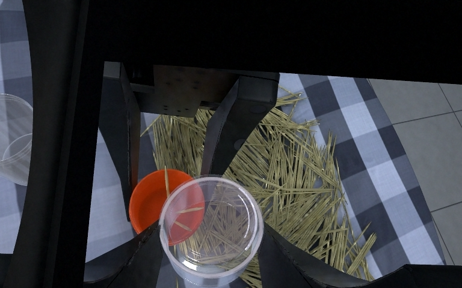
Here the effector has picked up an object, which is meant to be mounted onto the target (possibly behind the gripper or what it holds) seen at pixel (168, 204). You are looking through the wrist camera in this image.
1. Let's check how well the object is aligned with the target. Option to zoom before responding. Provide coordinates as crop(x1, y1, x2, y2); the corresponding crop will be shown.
crop(80, 58, 310, 288)
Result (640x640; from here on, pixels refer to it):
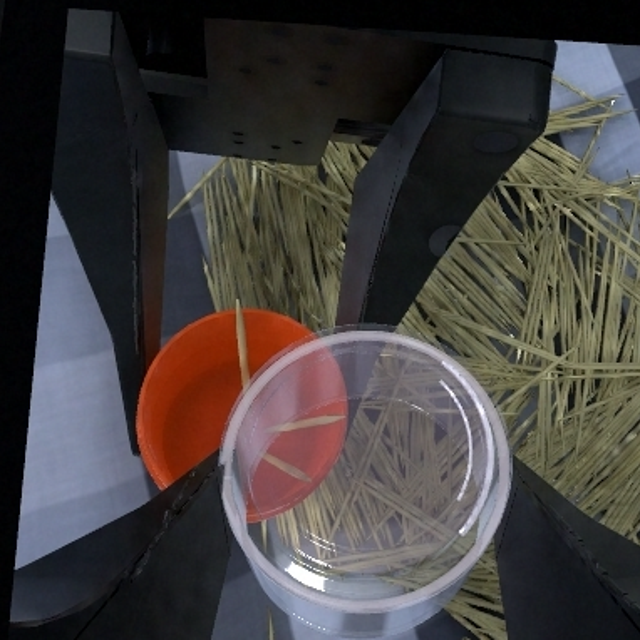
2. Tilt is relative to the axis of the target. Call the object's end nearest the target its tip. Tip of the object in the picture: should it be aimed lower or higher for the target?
higher
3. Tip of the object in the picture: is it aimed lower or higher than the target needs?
lower
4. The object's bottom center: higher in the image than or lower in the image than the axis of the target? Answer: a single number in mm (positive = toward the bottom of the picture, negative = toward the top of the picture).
20.9
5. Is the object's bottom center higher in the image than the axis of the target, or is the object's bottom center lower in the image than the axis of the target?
lower
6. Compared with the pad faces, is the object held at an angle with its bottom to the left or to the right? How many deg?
0°
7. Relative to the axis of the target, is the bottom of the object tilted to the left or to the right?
right
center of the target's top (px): x=245, y=407
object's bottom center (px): x=364, y=506
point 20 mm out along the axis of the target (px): x=248, y=390
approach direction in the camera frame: [-0.22, 0.35, 0.91]
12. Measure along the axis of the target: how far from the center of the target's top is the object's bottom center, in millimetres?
Unclear when looking along the axis: roughly 4 to 23 mm. A side view would settle it.
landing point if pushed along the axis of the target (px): x=353, y=510
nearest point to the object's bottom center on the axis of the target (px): x=247, y=396
